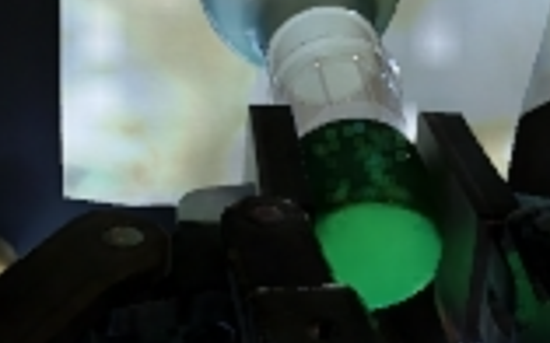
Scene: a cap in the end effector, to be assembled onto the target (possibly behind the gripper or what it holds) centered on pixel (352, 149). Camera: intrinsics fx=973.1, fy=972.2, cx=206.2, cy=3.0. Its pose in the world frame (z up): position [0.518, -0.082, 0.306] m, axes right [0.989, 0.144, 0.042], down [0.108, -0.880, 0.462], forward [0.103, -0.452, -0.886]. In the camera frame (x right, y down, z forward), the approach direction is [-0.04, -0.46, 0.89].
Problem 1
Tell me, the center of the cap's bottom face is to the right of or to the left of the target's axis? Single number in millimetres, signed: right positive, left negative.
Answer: -1.9

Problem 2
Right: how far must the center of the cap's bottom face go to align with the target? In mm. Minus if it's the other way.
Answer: +1.9

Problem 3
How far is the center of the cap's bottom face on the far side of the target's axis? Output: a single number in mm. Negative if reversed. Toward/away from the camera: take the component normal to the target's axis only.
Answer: +3.7

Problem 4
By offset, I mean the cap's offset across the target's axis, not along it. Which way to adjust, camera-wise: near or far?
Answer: Near.

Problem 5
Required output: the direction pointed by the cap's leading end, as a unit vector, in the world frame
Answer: [0.01, 0.03, -1.00]

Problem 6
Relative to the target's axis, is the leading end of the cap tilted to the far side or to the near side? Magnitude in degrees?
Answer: 1.1° to the near side

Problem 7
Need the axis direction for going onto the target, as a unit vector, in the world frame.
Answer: [0.00, 0.00, -1.00]

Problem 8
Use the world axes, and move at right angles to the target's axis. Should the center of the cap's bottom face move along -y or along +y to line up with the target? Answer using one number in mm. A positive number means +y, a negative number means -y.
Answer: +4.1

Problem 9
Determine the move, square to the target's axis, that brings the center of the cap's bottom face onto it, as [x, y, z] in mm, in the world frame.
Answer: [0.1, 4.1, 0.0]
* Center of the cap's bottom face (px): (349, 175)
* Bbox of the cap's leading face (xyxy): [276, 116, 421, 231]
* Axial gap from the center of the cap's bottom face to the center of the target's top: 2.1 mm
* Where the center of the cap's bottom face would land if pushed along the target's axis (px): (346, 168)
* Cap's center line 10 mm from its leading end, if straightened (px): (359, 213)
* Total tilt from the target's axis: 1.5°
